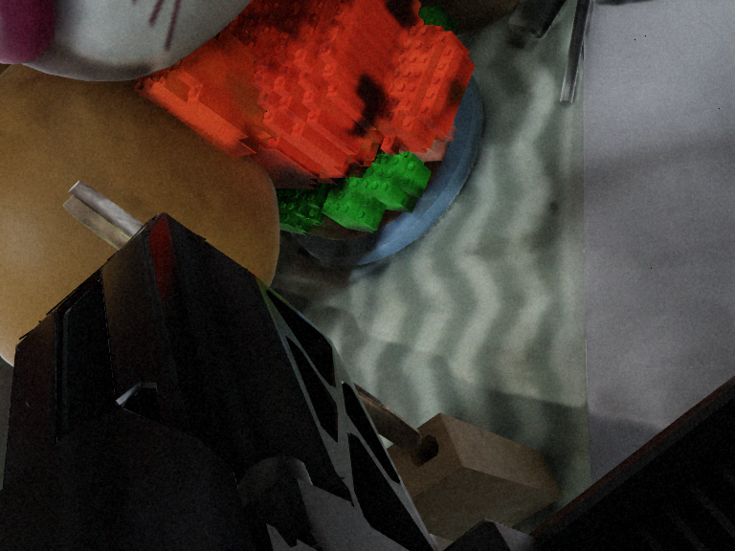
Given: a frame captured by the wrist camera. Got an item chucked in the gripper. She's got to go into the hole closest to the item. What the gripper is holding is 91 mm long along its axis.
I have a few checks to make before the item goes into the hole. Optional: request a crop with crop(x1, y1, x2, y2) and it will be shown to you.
crop(350, 390, 470, 510)
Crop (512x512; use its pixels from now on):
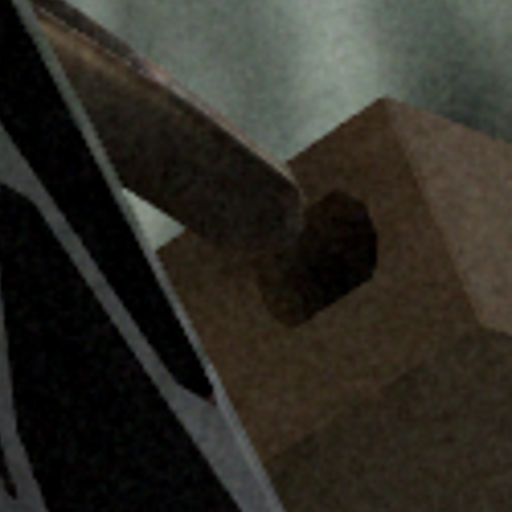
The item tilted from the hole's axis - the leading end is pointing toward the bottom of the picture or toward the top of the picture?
Down
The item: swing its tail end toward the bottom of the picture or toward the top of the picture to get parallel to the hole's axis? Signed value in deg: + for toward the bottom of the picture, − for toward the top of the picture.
13
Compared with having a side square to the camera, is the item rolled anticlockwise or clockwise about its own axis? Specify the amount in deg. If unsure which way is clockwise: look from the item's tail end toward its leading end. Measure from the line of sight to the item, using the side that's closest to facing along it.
Clockwise, 31°
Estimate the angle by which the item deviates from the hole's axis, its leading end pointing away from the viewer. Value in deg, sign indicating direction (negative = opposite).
-9
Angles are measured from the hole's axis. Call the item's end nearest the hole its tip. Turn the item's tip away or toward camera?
away
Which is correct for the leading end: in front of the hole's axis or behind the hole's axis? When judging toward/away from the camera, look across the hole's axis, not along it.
Behind
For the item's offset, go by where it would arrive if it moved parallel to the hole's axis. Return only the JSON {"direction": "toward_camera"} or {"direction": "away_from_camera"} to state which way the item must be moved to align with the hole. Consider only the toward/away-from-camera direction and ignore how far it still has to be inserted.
{"direction": "toward_camera"}
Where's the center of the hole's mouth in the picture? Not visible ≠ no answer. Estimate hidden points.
(315, 258)
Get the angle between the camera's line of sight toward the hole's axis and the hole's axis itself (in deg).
34°
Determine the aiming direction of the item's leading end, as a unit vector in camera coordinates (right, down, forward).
[0.63, 0.56, 0.54]
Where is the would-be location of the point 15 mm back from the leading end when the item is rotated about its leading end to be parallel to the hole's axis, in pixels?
(117, 179)
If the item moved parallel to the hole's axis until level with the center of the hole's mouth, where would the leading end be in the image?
(290, 233)
